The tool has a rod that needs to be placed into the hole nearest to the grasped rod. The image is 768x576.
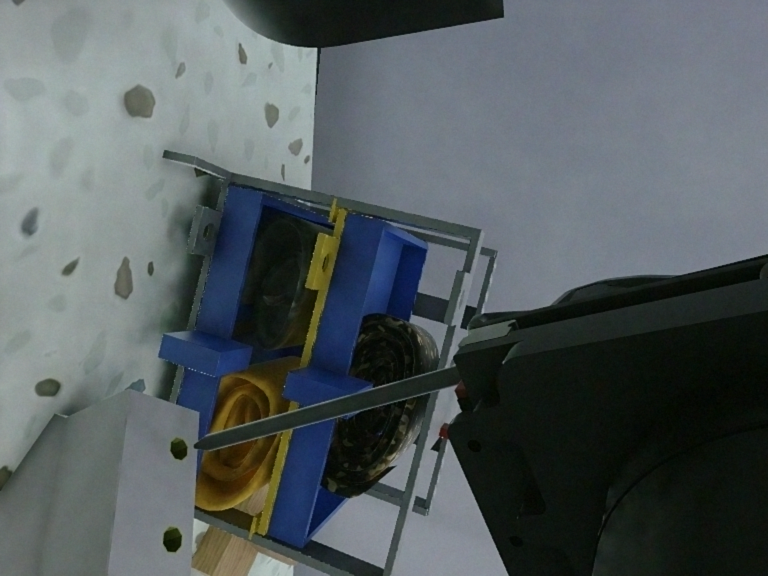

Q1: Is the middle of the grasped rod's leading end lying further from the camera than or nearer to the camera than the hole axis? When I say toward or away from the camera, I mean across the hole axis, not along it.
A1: nearer
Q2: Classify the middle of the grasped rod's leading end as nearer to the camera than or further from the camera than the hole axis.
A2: nearer
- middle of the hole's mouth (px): (179, 448)
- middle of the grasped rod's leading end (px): (194, 446)
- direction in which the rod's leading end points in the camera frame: [-0.87, 0.31, 0.38]
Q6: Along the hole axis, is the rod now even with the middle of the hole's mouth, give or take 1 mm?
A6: no
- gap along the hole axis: 12.0 mm
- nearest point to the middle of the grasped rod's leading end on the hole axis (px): (199, 440)
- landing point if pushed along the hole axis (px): (173, 454)
